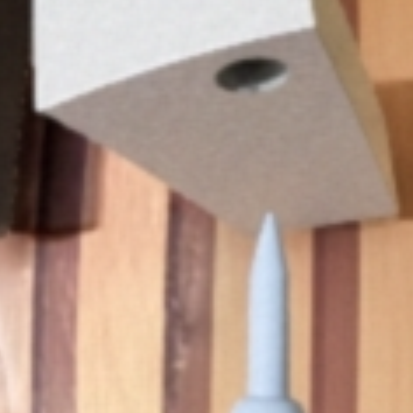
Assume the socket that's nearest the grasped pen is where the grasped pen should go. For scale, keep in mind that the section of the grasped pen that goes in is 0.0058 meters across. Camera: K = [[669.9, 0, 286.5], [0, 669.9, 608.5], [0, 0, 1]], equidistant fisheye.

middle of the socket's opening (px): [252, 76]
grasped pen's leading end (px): [270, 213]
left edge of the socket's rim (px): [214, 80]
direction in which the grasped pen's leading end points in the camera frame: [0.01, -0.94, -0.34]
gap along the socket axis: 24.0 mm
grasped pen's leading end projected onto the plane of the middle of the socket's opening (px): [253, 75]
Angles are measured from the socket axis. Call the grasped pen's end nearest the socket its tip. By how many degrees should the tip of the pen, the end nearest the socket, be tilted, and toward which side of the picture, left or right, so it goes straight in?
7° to the left
